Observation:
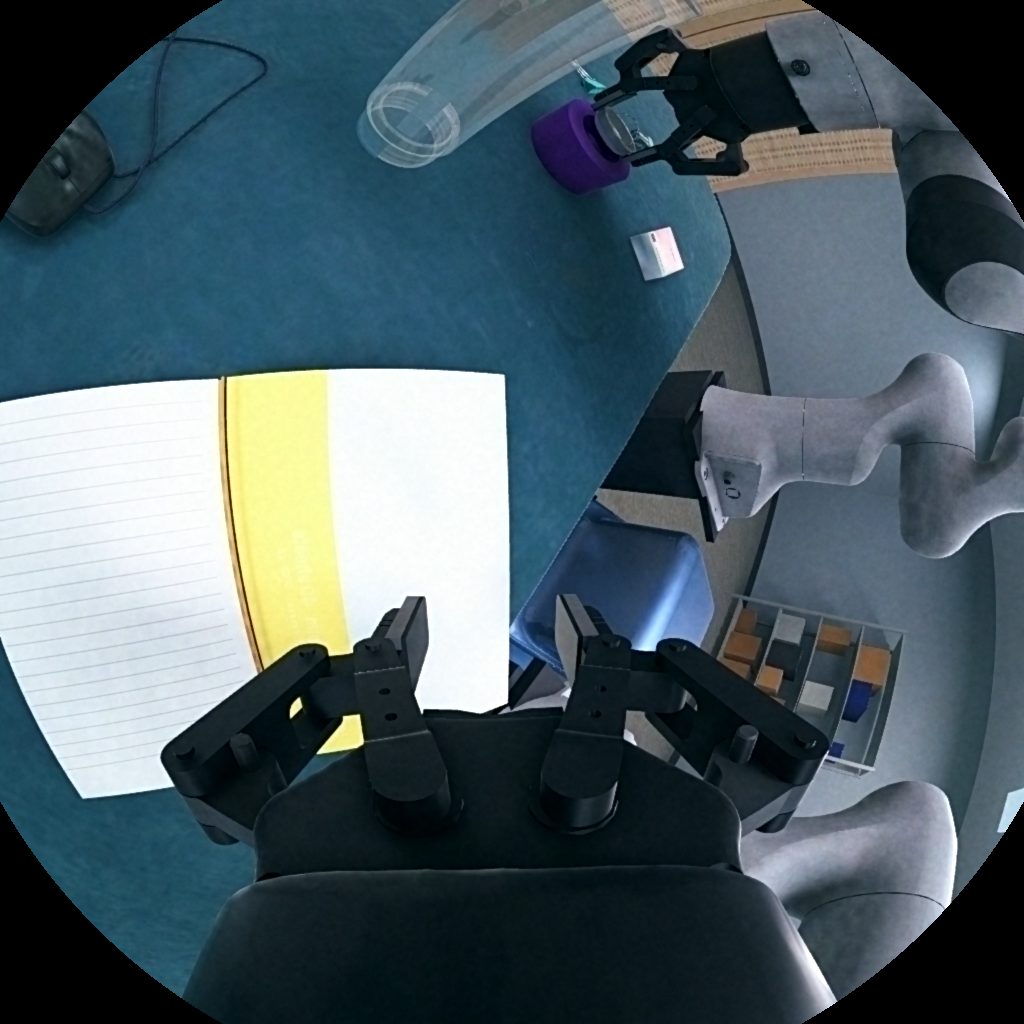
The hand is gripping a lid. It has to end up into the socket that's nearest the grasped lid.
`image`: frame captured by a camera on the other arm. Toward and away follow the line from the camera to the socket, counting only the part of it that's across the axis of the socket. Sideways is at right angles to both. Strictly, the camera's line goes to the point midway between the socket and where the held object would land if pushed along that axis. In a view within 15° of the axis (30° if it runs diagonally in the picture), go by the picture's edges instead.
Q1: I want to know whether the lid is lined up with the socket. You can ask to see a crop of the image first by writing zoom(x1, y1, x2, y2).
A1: zoom(550, 80, 650, 180)
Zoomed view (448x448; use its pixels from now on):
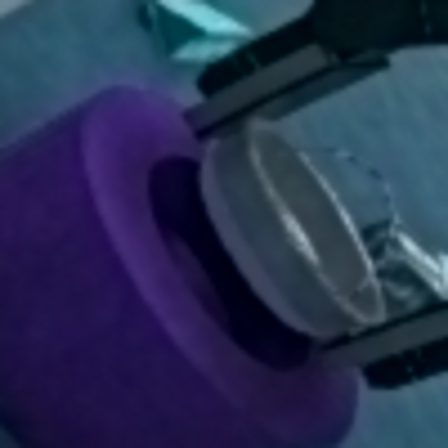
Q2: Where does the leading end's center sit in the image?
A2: [254, 247]
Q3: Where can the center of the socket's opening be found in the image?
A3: [233, 261]
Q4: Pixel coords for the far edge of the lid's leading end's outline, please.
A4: [277, 238]
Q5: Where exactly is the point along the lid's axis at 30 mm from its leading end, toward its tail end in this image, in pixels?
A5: [388, 196]
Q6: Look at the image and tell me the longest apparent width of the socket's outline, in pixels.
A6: 254 px
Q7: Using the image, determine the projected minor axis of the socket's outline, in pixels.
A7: 99 px
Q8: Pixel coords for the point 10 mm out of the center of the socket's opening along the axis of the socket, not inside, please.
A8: [275, 244]
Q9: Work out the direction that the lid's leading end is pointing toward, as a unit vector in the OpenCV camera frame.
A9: [-0.75, -0.03, 0.66]
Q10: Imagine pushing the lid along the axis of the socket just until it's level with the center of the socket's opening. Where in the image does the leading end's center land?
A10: [232, 257]
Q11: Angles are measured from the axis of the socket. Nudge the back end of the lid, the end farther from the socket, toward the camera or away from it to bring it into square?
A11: Toward the camera
